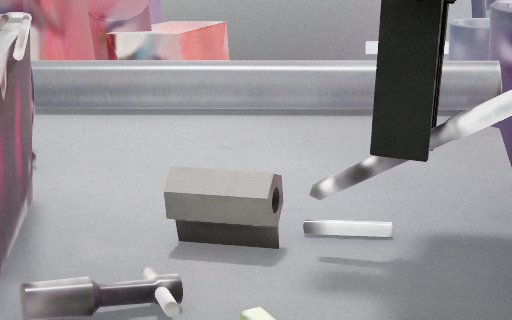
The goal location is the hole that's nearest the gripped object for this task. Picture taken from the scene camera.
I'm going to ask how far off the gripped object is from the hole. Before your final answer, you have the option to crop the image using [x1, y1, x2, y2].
[260, 130, 400, 270]
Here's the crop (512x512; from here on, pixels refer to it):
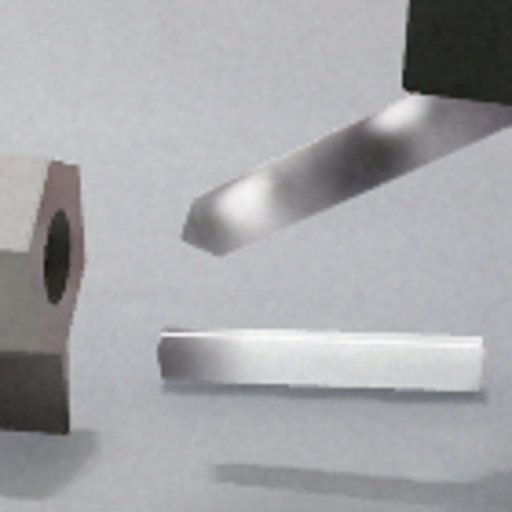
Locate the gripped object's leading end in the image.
(182, 238)
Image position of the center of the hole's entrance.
(57, 257)
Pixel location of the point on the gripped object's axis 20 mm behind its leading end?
(333, 169)
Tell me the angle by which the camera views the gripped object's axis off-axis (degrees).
73
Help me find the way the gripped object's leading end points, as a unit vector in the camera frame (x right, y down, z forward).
[-0.86, 0.41, 0.31]
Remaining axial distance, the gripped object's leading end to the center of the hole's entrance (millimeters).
14.4 mm
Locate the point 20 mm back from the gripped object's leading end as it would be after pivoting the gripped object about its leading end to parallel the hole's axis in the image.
(350, 250)
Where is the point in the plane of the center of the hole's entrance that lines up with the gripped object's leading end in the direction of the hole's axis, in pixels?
(63, 230)
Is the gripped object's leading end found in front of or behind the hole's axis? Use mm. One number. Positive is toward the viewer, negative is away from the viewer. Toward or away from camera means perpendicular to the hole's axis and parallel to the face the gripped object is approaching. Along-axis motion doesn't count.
-1.7
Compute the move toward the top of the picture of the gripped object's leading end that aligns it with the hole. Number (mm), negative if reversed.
-3.1
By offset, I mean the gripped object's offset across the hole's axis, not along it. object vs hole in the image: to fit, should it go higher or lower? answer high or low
low
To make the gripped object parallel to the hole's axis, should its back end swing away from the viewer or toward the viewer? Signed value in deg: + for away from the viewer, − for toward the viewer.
5
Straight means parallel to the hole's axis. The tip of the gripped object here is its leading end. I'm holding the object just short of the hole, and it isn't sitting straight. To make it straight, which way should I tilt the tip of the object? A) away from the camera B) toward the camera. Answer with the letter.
B
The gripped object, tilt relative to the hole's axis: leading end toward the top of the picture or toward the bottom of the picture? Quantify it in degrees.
27° down
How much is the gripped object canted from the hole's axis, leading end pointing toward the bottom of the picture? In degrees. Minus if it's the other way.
27
